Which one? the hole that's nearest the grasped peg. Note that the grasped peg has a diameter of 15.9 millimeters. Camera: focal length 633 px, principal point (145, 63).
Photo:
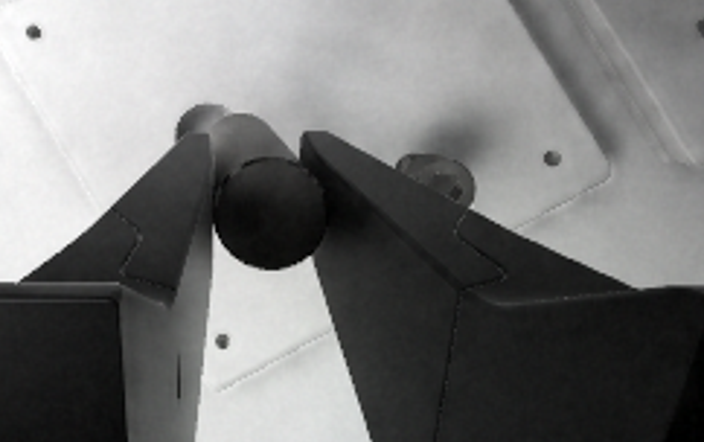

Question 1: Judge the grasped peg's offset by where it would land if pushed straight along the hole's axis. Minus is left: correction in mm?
-6.2 mm
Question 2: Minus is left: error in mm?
6.2 mm
